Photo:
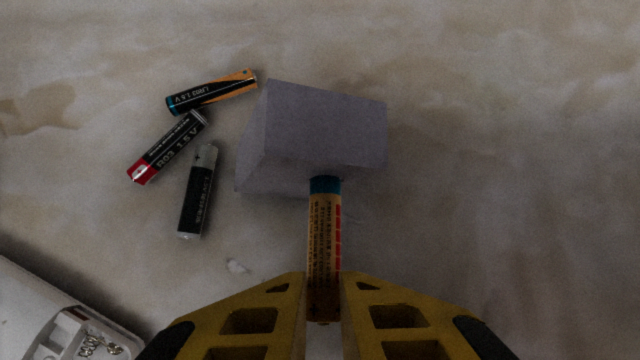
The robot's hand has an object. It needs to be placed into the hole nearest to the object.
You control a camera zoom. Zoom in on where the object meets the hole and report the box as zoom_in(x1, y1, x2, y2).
zoom_in(240, 150, 400, 310)
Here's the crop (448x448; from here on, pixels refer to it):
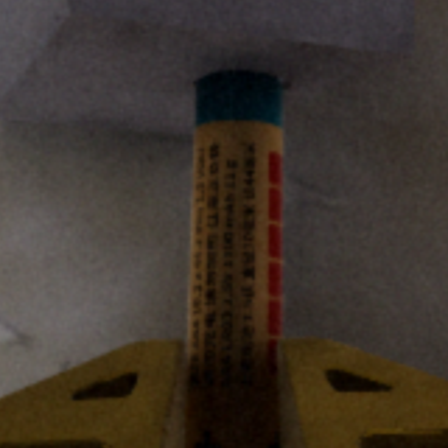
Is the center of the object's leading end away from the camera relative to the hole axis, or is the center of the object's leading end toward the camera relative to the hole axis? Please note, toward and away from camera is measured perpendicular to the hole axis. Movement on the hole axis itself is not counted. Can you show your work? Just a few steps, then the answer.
Leading end at (239, 79), hole at (242, 84)
Gap along the axis ≈ 0.8 mm
Pushed straight in, it lands at (239, 71)
Its miss has a component of 12.6 px toward the camera
Scale that way ≈ 1.87 px/mm
Offset = 12.6 / 1.87 = 6.7 mm
Answer: Toward
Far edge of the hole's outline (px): (242, 94)
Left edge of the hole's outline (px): (193, 83)
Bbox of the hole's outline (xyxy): [193, 73, 291, 94]
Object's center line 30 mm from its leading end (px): (235, 350)
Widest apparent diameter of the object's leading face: 88 px
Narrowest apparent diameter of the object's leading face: 27 px
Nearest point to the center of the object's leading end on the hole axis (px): (242, 91)
